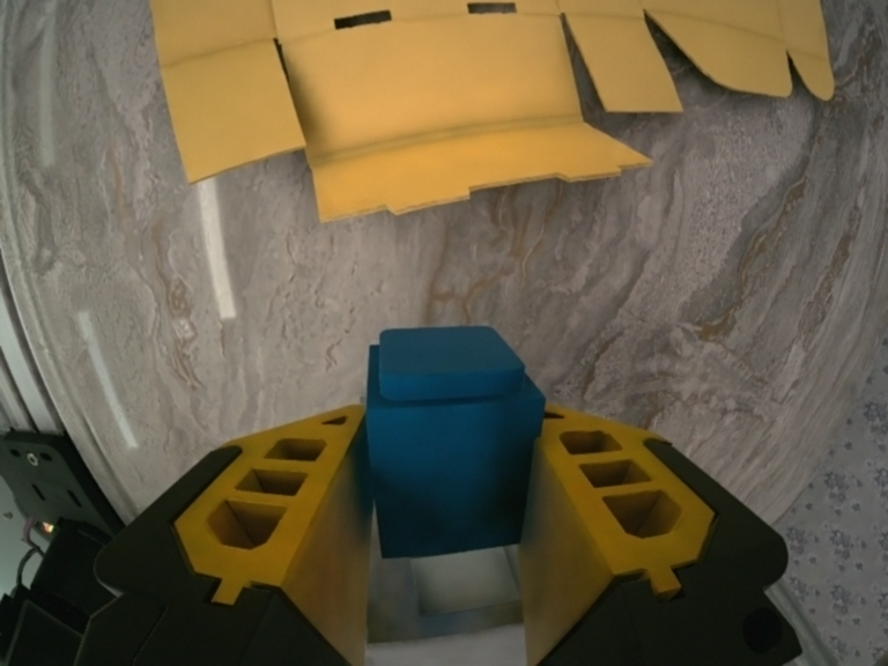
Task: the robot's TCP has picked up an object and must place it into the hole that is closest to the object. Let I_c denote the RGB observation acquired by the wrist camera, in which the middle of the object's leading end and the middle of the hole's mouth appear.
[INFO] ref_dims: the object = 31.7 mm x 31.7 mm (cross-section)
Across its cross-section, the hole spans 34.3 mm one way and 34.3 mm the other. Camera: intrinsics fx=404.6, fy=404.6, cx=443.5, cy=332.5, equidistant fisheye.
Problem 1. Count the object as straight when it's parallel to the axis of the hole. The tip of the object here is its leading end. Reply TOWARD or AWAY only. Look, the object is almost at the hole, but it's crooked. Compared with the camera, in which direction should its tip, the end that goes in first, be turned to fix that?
AWAY

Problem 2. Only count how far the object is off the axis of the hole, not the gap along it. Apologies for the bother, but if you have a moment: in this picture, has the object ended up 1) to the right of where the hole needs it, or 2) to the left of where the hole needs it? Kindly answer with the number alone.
2

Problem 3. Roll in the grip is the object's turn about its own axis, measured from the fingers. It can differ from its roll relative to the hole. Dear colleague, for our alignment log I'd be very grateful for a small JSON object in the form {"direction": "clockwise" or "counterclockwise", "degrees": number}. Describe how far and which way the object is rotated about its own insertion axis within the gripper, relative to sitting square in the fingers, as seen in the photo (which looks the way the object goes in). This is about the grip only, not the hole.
{"direction": "counterclockwise", "degrees": 8}
